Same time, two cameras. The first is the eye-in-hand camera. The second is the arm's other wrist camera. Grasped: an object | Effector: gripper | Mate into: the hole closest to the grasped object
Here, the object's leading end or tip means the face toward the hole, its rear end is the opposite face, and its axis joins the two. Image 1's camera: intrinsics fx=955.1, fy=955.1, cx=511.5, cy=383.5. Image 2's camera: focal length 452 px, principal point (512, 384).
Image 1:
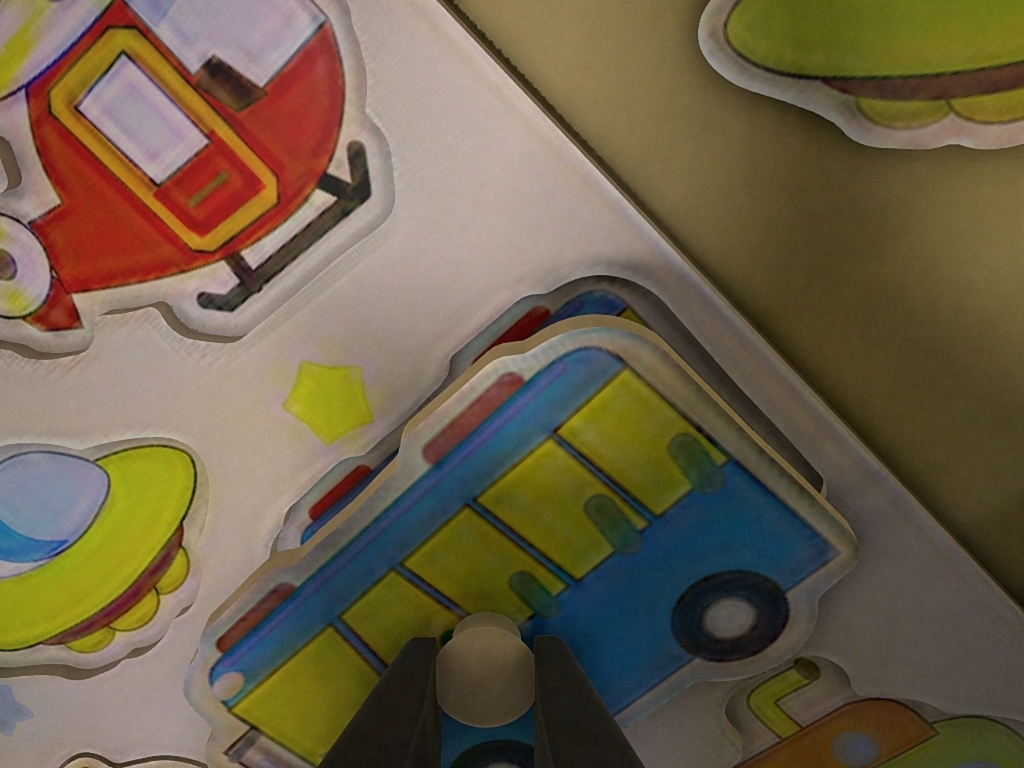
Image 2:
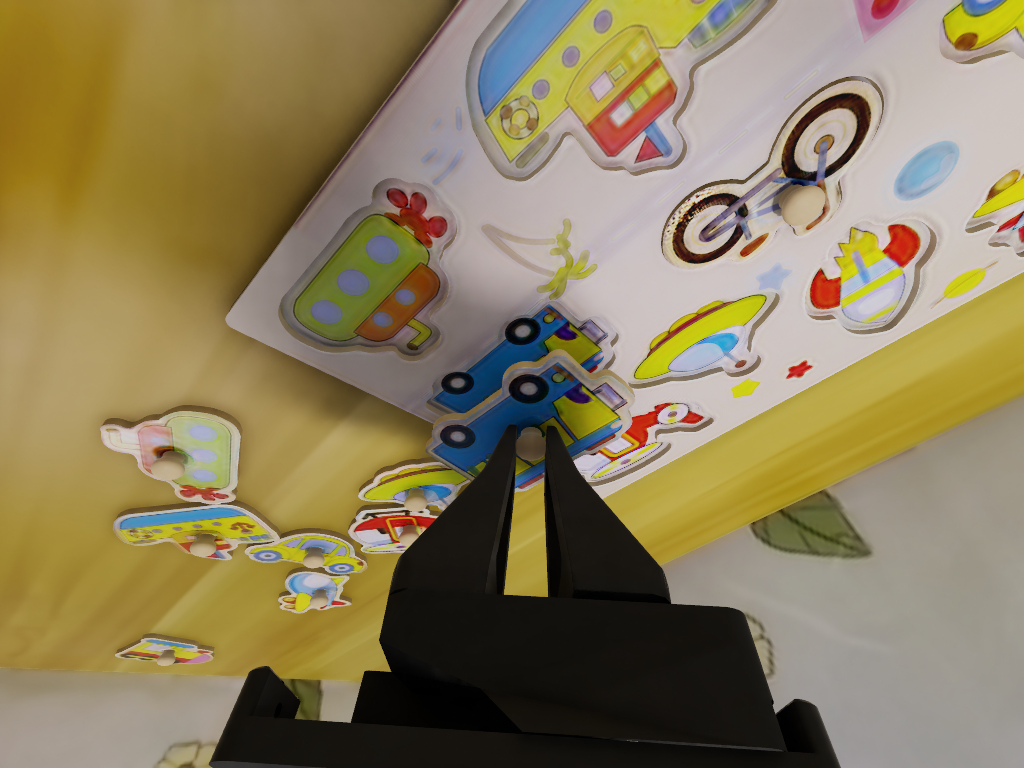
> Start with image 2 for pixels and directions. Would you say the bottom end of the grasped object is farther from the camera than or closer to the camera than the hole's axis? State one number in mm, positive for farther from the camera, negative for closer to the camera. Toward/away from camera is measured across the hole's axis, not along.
3
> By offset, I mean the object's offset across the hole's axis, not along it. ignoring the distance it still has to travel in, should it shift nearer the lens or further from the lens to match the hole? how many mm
nearer the lens, 3 mm
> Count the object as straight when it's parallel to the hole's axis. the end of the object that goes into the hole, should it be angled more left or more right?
left
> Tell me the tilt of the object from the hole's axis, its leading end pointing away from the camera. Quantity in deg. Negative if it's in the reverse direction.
6.4
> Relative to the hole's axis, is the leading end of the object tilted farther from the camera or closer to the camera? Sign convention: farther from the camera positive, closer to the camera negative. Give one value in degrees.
6.4
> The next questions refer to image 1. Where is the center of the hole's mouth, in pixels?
(512, 547)
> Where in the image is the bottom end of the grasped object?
(491, 628)
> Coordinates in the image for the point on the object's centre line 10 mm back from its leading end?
(490, 688)
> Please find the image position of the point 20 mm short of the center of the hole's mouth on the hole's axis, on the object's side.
(486, 630)
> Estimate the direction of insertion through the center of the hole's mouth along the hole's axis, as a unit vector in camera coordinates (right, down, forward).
[0.16, -0.36, 0.92]
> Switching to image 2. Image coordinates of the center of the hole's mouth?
(524, 376)
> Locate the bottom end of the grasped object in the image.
(530, 425)
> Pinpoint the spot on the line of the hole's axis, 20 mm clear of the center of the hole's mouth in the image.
(532, 413)
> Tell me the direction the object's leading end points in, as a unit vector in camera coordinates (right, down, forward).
[0.04, -0.65, 0.76]
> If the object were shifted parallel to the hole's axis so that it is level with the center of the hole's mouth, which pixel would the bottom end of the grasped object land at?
(521, 382)
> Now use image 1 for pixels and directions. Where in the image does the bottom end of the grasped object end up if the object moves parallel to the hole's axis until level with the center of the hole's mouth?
(521, 530)
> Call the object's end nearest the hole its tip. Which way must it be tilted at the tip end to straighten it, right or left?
right
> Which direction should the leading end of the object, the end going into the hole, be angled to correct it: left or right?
right
